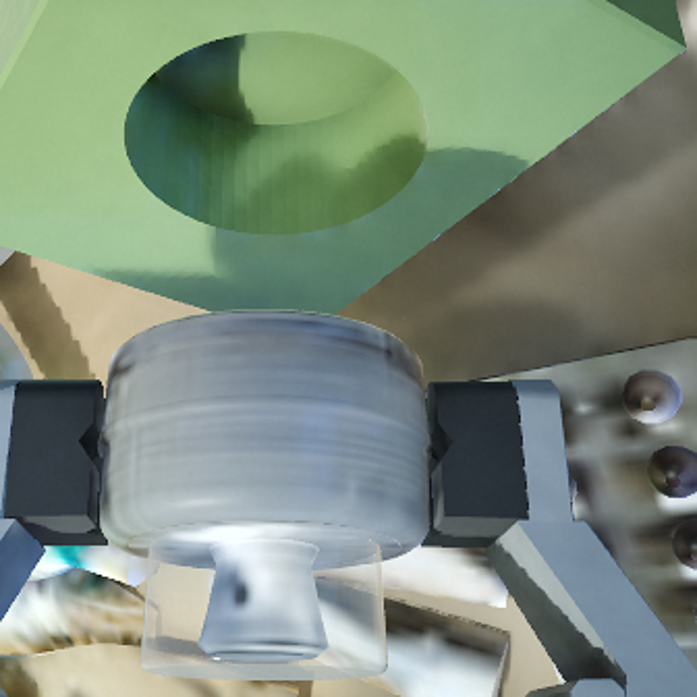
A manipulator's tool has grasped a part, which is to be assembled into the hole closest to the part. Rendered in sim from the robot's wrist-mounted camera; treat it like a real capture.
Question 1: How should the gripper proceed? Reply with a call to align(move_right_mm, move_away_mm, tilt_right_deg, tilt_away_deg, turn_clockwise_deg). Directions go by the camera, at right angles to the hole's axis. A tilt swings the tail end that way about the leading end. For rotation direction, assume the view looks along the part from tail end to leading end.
align(1.3, -4.5, 0, -7, 0)
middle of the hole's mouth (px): [275, 146]
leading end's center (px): [264, 369]
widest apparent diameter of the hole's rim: 305 px
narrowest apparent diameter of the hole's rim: 203 px
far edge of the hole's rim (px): [274, 234]
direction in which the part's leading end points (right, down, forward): [0.01, -0.94, 0.35]
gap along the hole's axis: 33 mm
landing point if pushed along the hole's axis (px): [266, 167]
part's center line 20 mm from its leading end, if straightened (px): [264, 518]
